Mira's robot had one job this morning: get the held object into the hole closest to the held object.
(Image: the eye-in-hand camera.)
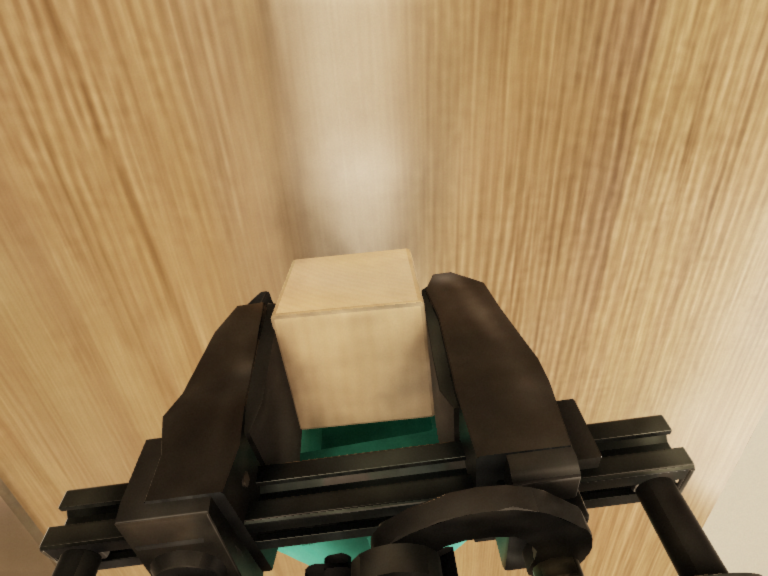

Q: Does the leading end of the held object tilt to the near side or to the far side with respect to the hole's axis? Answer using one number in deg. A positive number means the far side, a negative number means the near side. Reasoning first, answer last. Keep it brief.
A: Leading end at [367, 384]
30 mm back along its center line: [350, 275]
If it were straight, that would be at [339, 284]
The difference has a component of 6.7 px to the far side
At about 2.16 px/mm, that's 6.7 / 2.16 = 3.1 mm
Its rear end leans asin(3.1 / 30) = 6° that way, so its leading end points to the near side
Answer: -6

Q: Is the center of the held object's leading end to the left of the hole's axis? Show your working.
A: Leading end at [367, 384], hole at [363, 394]
Gap along the axis ≈ 4.3 mm
Pushed straight in, it lands at [371, 397]
Its miss has a component of 6.8 px right
Scale that way ≈ 3.9 px/mm
Offset = 6.8 / 3.9 = 1.7 mm
Answer: No

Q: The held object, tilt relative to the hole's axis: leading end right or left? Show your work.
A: Leading end at [367, 384]
30 mm back along its center line: [350, 275]
If it were straight, that would be at [339, 284]
The difference has a component of 13.3 px right
At about 4.52 px/mm, that's 13.3 / 4.52 = 2.9 mm
Its rear end leans asin(2.9 / 30) = 6° that way, so its leading end points left
Answer: Left

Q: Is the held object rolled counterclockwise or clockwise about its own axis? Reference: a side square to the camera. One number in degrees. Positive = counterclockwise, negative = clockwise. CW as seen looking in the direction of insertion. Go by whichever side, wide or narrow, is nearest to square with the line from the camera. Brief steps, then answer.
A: Across its leading end, its midline runs from [306, 391] to [428, 378]
Square to the camera, that would run from [306, 395] to [427, 374]
So it's rolled about 6° clockwise
Answer: -6

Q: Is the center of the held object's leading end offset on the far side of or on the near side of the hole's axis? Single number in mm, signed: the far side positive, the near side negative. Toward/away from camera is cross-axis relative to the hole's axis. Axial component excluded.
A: -1.7

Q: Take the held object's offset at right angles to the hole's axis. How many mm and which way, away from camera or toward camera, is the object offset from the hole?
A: 1.7 mm toward the camera.

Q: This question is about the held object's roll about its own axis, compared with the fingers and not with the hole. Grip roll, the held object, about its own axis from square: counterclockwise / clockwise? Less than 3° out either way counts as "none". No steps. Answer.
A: none

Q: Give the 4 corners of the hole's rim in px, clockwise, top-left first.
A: [308, 367], [417, 347], [433, 430], [296, 453]

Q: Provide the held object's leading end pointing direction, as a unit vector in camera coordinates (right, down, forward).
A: [0.11, 0.91, 0.41]
